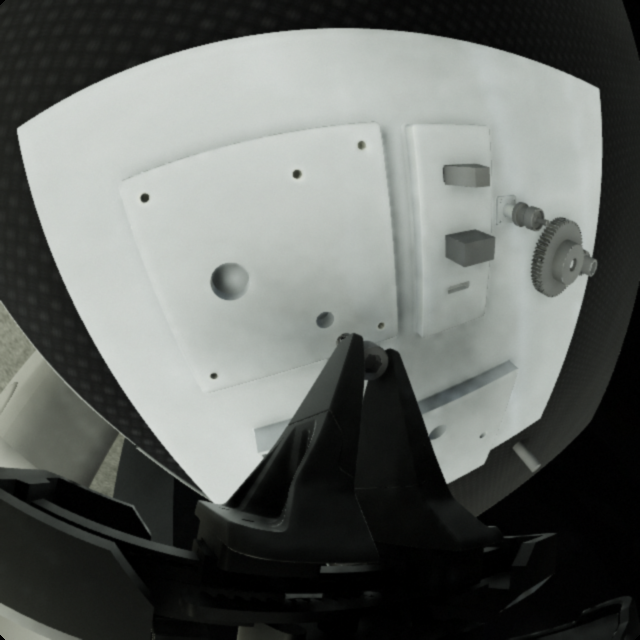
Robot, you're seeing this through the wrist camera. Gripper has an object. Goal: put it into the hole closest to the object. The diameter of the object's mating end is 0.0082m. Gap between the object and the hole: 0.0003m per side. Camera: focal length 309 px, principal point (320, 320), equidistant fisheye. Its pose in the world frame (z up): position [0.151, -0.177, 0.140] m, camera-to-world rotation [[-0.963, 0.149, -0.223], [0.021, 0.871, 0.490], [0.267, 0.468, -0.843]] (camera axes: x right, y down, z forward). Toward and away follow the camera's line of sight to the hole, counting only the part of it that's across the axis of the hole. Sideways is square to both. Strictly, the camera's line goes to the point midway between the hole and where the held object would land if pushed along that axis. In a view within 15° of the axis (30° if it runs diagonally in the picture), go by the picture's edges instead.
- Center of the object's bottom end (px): (344, 341)
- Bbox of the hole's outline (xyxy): [316, 312, 334, 328]
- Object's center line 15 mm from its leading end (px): (358, 352)
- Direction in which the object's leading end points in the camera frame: [-0.28, -0.22, 0.94]
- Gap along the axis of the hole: 21 mm
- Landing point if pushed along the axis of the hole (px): (330, 319)
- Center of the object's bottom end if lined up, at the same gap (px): (338, 342)
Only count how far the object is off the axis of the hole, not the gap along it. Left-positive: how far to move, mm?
2 mm
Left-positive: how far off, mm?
-2 mm
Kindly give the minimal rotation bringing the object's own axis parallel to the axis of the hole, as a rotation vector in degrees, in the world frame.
[-15, 2, 0]
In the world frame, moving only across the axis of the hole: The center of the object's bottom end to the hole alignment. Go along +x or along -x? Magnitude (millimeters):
3 mm +x
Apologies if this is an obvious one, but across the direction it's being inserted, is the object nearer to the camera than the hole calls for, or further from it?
further
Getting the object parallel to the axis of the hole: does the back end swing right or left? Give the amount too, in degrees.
8.3° left
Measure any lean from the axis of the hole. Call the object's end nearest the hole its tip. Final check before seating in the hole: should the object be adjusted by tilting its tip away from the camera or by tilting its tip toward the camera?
It should be adjusted by tilting its tip 13.1° toward the camera.
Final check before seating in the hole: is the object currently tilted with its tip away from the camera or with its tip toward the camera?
It is tilted with its tip 13.1° away from the camera.
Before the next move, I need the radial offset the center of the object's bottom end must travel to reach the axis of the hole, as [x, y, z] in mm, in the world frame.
[2.7, -0.1, 0.0]
